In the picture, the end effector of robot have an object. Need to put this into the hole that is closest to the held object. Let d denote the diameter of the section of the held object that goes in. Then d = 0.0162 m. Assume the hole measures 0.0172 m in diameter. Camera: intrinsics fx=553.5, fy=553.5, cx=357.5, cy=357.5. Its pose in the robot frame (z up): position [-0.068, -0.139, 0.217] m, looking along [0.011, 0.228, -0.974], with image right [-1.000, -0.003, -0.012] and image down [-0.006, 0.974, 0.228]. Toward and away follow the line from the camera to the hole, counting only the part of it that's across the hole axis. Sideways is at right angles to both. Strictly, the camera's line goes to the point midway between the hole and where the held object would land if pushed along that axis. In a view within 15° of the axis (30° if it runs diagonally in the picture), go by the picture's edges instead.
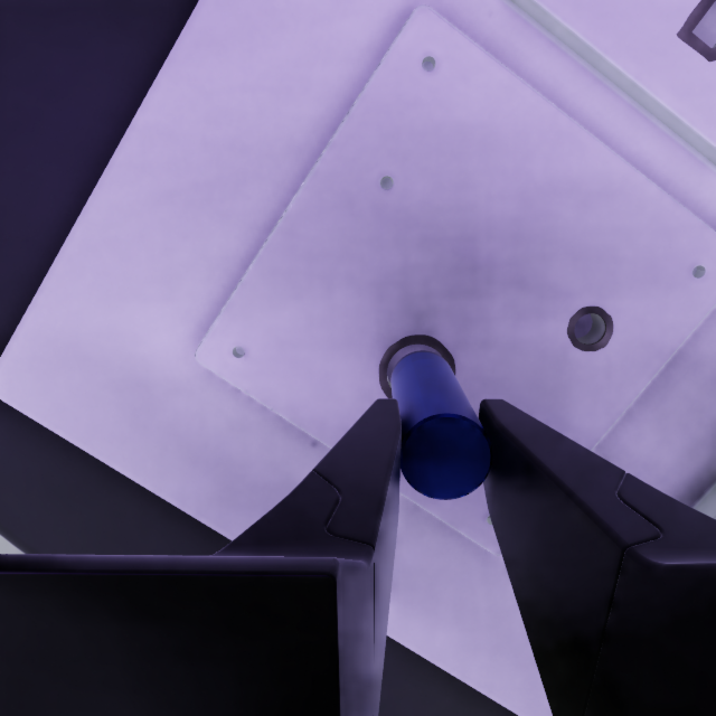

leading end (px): (421, 380)
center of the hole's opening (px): (417, 373)
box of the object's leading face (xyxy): [390, 350, 453, 409]
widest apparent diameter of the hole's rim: 61 px
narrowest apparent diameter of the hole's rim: 58 px
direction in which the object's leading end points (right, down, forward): [0.03, -0.23, 0.97]
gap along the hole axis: 12.7 mm
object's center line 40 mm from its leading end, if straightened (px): (443, 436)
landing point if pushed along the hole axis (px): (417, 368)
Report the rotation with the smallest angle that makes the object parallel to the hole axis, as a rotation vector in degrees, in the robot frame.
[0, -1, 0]
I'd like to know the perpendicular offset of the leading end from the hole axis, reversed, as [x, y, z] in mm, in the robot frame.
[0.0, 1.6, 0.0]
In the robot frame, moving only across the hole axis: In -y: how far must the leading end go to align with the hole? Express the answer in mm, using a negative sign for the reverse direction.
-1.6
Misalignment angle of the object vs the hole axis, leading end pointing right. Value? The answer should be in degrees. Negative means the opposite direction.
+1
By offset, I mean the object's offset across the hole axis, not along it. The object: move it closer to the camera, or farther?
Farther
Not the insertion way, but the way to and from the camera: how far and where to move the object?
1.5 mm farther from the camera
